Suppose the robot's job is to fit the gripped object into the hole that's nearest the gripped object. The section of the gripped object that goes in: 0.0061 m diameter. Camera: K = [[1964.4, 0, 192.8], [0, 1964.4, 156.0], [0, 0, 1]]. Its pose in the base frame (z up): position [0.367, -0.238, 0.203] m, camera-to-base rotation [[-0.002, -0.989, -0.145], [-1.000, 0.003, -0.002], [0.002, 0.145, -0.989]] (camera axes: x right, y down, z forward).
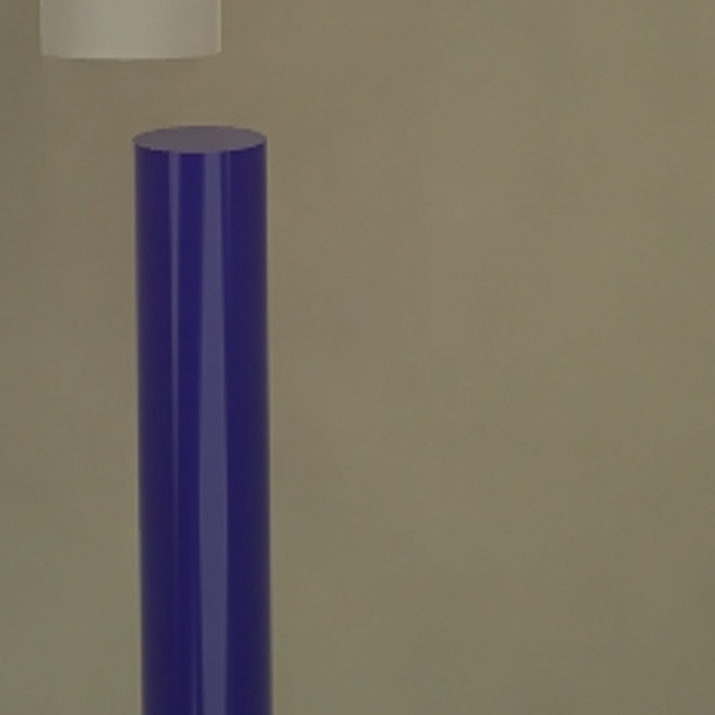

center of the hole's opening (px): (131, 51)
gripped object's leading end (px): (199, 138)
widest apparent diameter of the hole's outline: 148 px
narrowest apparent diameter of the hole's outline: 13 px
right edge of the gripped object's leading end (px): (267, 137)
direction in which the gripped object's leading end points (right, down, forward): [-0.01, -0.98, -0.21]
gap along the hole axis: 3.7 mm
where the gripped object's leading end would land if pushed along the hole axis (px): (199, 56)
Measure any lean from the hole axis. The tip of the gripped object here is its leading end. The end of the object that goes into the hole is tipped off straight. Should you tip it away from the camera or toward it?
away
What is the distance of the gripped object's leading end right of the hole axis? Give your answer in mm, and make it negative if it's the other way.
3.1
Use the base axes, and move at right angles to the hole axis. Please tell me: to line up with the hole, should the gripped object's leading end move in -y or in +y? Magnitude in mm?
3.1 mm +y
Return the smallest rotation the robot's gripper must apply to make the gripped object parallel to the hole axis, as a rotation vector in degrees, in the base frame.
[0, 4, -1]
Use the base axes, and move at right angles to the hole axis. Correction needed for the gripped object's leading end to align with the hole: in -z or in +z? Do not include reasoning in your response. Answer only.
-z
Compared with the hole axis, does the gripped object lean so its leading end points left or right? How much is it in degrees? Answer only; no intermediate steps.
0.7° left
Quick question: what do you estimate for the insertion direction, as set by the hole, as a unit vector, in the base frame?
[1.00, 0.00, -0.01]
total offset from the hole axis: 4.3 mm
